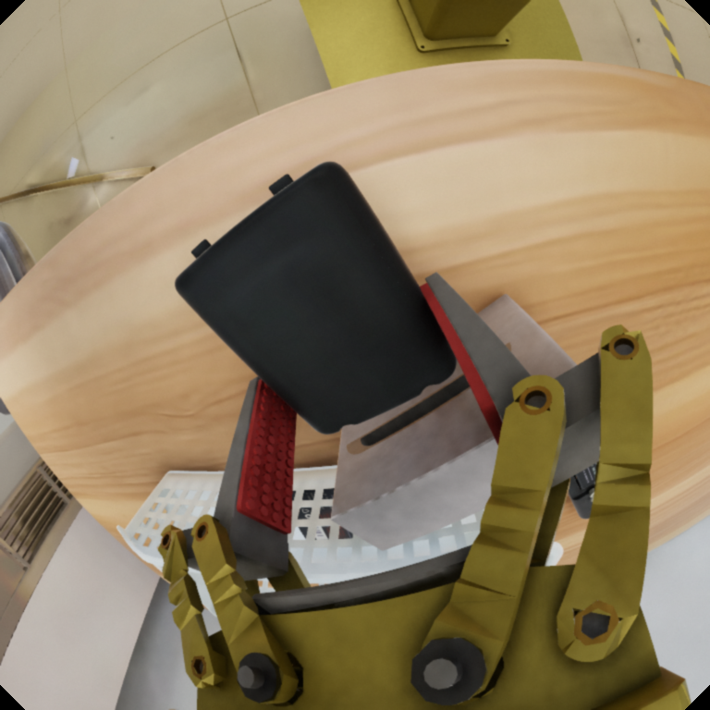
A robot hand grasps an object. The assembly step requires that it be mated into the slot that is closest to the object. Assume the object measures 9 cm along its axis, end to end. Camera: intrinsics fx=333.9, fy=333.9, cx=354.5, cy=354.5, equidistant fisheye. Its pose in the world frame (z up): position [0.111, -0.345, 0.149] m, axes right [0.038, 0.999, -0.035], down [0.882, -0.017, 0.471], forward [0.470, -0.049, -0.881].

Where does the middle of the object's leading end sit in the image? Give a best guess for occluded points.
(388, 407)
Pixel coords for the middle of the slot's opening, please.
(425, 407)
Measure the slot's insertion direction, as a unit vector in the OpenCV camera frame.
[0.65, 0.68, 0.34]
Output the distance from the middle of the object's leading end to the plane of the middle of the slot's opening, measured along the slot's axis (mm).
10 mm
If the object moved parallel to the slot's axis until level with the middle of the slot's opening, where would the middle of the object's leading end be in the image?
(403, 421)
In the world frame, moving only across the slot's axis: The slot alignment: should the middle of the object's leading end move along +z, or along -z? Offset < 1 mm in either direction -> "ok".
ok
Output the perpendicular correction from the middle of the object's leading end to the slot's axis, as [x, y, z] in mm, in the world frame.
[-6.9, 8.7, -0.5]
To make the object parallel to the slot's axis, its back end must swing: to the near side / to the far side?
far side
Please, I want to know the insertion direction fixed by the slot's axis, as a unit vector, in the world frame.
[0.78, 0.62, 0.00]
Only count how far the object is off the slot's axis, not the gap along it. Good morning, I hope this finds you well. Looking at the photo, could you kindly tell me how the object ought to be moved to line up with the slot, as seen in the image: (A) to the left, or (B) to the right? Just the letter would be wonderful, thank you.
B
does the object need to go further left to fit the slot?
no
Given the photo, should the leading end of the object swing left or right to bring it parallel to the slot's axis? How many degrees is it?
right, 4.4 degrees
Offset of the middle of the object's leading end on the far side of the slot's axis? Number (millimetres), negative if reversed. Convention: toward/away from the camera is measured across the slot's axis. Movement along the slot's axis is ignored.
3
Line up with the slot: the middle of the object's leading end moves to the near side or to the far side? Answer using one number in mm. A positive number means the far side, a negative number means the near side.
-3
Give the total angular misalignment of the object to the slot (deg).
12.0 degrees
